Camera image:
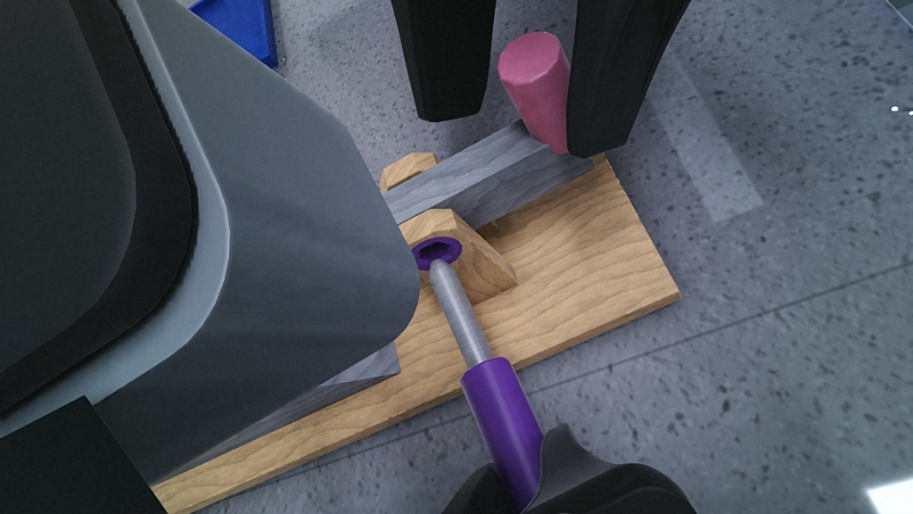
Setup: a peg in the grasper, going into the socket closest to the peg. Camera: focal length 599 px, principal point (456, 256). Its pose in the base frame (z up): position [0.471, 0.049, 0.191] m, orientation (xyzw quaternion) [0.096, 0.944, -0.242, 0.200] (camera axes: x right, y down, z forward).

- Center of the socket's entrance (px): (435, 253)
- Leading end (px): (436, 261)
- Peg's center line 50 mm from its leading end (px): (505, 416)
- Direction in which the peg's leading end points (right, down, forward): [-0.38, -0.81, 0.46]
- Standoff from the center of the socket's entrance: 3 mm
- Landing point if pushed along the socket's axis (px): (434, 254)
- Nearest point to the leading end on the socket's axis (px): (437, 261)

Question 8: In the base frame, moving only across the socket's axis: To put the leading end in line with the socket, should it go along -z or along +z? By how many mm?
0 mm

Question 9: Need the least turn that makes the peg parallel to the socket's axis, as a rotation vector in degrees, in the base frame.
[7, 1, -5]

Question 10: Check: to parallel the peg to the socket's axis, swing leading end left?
No

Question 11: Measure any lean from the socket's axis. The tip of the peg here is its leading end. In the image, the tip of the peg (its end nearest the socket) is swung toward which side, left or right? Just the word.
left

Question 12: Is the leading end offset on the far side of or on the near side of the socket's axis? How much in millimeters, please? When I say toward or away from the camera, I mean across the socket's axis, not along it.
0 mm

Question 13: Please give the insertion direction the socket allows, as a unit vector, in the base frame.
[0.18, -0.98, 0.00]

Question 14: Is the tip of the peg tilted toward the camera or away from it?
toward

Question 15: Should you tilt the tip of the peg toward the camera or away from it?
away
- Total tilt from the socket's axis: 9°
